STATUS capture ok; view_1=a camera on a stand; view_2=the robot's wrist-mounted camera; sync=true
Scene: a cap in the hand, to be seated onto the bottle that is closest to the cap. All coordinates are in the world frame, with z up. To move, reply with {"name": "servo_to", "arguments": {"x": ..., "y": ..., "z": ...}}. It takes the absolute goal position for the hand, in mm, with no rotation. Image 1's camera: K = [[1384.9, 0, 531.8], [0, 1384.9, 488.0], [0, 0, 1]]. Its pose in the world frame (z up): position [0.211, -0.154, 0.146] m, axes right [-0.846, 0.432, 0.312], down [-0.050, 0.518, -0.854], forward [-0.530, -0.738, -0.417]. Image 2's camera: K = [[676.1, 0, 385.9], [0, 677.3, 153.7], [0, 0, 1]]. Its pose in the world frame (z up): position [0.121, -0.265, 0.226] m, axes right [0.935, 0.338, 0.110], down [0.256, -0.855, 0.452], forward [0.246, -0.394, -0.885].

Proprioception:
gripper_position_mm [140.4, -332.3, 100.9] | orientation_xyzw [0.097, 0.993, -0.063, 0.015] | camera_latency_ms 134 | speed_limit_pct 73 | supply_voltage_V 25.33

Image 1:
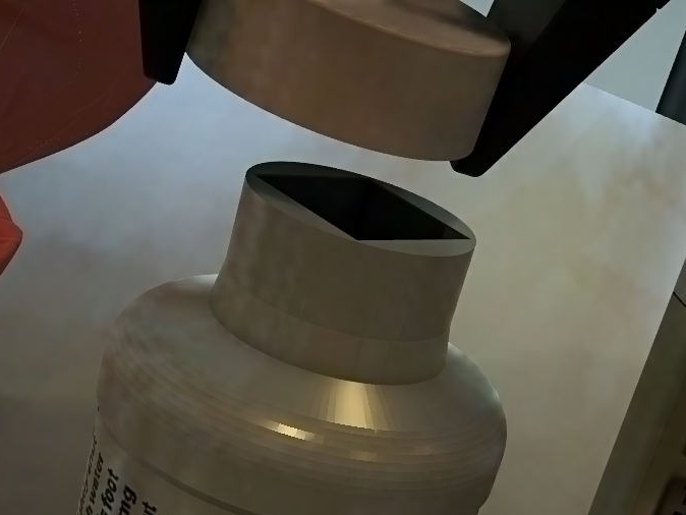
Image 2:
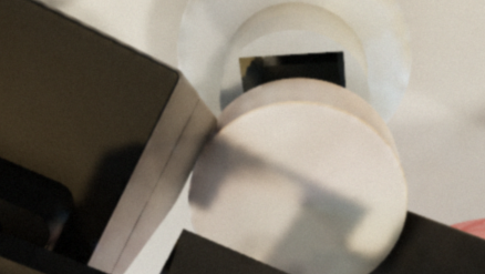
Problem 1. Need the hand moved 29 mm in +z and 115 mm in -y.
{"name": "servo_to", "arguments": {"x": 140.4, "y": -447.3, "z": 129.9}}
